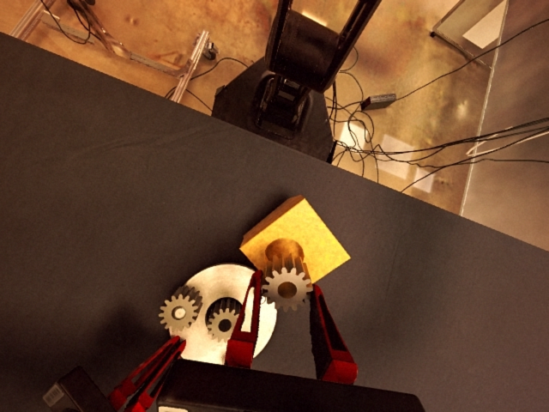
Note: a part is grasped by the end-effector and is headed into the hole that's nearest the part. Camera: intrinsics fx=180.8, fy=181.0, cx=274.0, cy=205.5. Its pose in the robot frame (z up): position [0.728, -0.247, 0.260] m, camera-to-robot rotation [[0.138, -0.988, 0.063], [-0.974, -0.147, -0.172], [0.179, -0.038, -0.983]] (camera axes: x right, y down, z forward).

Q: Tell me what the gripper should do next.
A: Shift the part 2.6 mm towards the camera. Then slide it straight in.
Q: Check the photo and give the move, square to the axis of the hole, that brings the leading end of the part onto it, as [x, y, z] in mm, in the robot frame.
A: [2.4, 0.9, 0.5]
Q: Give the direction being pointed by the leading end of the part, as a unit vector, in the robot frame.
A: [0.28, -0.14, -0.95]
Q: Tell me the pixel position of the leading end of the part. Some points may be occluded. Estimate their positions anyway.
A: x=285, y=272
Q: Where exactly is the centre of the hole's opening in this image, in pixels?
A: x=284, y=256
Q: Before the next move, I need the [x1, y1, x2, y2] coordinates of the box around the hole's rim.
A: [264, 237, 304, 274]
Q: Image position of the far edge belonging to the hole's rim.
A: x=285, y=274
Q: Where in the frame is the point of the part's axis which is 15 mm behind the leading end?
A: x=286, y=282
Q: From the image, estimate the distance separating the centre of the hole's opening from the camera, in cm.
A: 20.5 cm
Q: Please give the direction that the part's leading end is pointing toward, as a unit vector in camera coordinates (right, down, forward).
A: [0.01, -0.22, 0.98]
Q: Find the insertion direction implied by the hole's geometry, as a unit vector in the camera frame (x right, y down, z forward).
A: [0.01, -0.21, 0.98]
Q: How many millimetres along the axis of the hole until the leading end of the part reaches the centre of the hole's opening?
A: 26.0 mm
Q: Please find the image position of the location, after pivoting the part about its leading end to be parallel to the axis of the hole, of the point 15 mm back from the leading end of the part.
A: x=286, y=282
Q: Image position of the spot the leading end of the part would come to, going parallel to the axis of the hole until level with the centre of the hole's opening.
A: x=284, y=258
